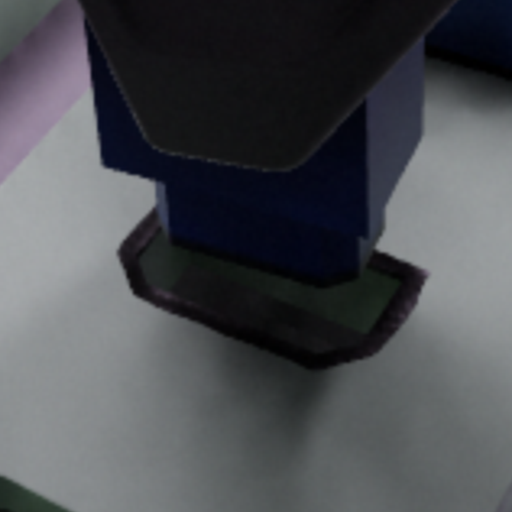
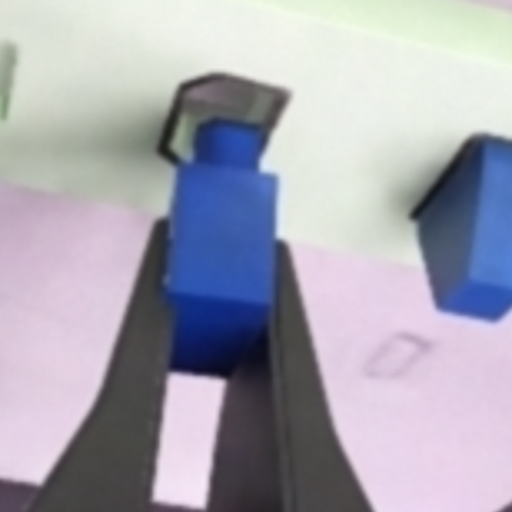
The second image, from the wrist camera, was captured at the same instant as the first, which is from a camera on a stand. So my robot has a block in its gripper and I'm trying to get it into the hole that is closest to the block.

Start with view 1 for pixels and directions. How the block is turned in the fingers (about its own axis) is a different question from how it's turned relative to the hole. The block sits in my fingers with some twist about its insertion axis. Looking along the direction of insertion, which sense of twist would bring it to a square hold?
Clockwise
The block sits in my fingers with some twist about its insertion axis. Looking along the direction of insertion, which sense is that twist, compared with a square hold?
Counterclockwise
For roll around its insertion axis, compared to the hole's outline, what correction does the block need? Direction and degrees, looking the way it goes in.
Clockwise 6°
